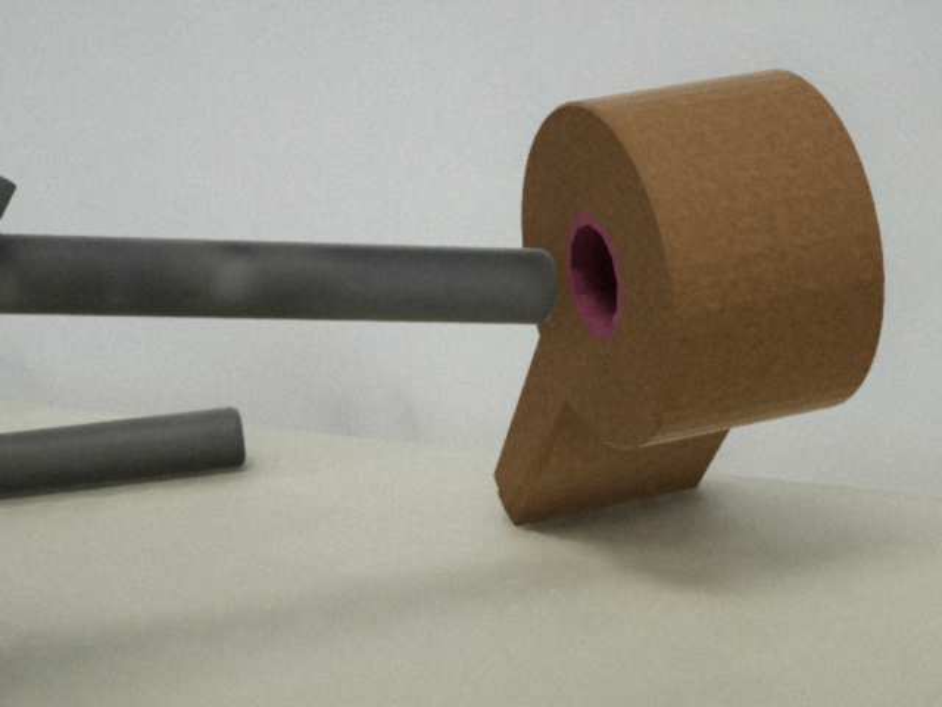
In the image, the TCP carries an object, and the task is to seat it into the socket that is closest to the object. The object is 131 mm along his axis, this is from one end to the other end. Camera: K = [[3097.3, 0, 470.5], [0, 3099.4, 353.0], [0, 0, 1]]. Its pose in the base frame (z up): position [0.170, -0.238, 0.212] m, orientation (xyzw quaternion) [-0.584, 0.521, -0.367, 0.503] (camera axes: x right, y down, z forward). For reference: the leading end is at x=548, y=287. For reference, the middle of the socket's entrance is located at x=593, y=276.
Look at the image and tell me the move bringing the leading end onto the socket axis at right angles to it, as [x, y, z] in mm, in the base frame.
[0.1, 0.1, 0.2]
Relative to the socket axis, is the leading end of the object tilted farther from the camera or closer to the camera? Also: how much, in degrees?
2° closer
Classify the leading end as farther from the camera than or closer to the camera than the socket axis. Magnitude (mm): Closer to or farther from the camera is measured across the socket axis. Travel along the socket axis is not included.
0 mm
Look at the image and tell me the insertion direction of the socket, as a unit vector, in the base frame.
[0.56, -0.83, 0.00]
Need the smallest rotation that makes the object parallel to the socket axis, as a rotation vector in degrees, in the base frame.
[-9, -6, 4]
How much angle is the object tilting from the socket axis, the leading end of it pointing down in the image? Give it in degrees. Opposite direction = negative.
11
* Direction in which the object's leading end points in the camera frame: [0.94, 0.01, 0.33]
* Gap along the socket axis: 7 mm
